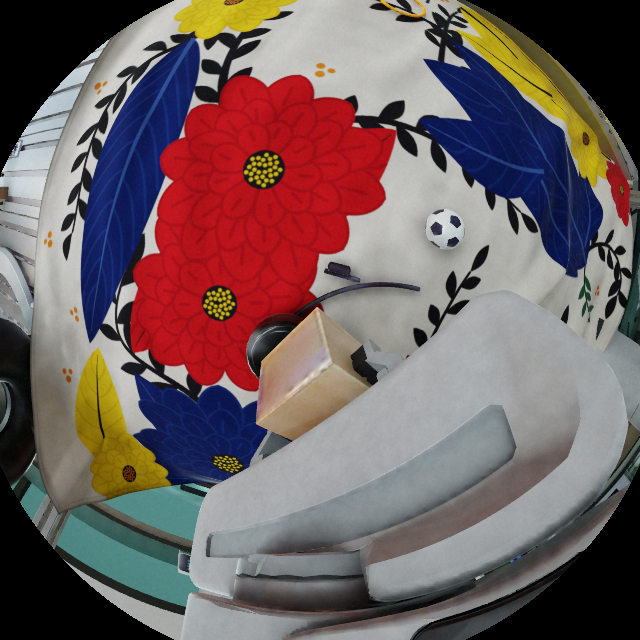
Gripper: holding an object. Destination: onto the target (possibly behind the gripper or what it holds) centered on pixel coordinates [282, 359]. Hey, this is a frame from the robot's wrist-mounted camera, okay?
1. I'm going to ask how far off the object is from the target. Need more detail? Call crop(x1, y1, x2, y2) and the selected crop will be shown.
crop(200, 210, 420, 430)
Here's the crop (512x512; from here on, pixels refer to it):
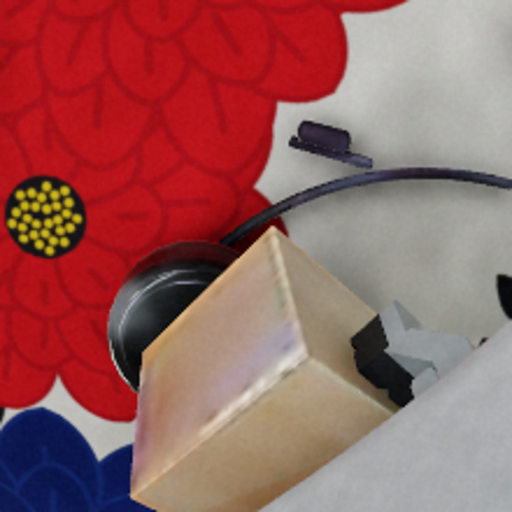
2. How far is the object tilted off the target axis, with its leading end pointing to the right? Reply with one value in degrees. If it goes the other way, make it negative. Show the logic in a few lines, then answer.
Leading end at [273, 343]
50 mm back along its center line: [297, 463]
If it were straight, that would be at [291, 444]
The difference has a component of 7.2 px to the right
At about 4.07 px/mm, that's 7.2 / 4.07 = 1.8 mm
Its back end leans asin(1.8 / 50) = 2° that way, so its leading end points to the left
Final answer: -2
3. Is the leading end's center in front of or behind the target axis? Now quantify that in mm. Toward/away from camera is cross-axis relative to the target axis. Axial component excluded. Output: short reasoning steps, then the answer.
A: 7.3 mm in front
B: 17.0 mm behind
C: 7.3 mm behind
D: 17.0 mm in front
Leading end at [273, 343], target at [193, 347]
Gap along the axis ≈ 11.7 mm
Pushed straight on, it lands at [270, 326]
Its miss has a component of 19.0 px toward the viewer
Scale that way ≈ 2.59 px/mm
Offset = 19.0 / 2.59 = 7.3 mm
Final answer: A
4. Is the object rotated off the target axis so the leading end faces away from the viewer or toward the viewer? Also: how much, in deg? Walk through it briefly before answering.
If it were straight, the object would be seen about 30° from end-on
It's seen about 38° from end-on
Its back end leans 38 - 30 = 8° away from the viewer, so its leading end points toward the viewer
Final answer: 8° toward
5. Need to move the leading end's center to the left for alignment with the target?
Yes
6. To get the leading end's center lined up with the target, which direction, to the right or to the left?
Left
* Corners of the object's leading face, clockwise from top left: [142, 351], [272, 224], [399, 332], [274, 432]
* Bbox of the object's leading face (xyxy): [142, 224, 399, 432]
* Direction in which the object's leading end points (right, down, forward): [-0.13, -0.48, 0.87]
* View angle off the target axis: 30°
